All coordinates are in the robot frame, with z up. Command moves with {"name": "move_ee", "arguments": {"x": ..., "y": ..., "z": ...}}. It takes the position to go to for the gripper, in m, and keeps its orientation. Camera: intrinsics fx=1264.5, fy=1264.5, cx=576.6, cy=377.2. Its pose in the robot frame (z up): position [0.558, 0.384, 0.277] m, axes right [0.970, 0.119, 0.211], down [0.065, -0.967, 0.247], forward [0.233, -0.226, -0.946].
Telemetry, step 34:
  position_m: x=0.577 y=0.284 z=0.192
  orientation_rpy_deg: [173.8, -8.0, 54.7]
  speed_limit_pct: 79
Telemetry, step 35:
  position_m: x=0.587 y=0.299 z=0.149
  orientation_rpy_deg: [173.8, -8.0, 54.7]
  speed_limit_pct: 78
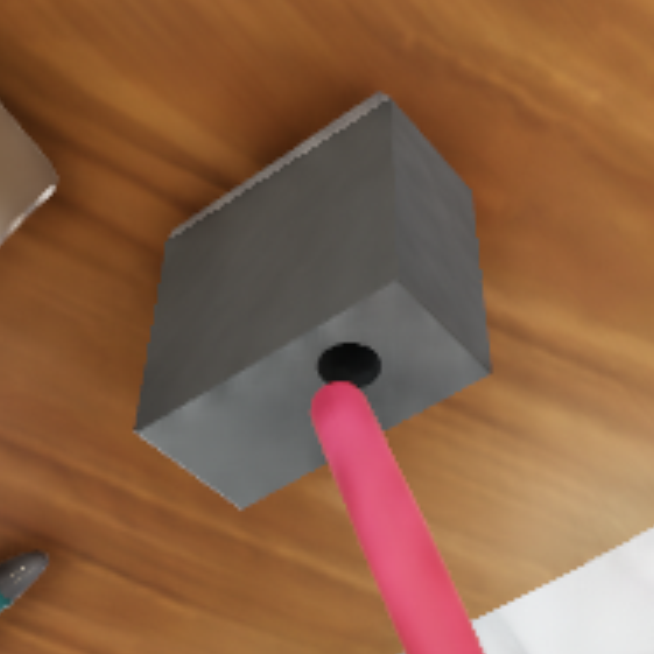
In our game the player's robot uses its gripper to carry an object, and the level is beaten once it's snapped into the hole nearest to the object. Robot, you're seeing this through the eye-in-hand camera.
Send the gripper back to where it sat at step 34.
{"name": "move_ee", "arguments": {"x": 0.577, "y": 0.284, "z": 0.192}}
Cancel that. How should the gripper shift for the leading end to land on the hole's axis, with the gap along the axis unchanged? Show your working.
Now at x=0.587 y=0.299 z=0.149
Move by x=0.003 y=-0.002 z=-0.001
x: 0.587 + 0.003 = 0.590
y: 0.299 - 0.002 = 0.297
z: 0.149 - 0.001 = 0.148
Answer: {"name": "move_ee", "arguments": {"x": 0.590, "y": 0.297, "z": 0.148}}
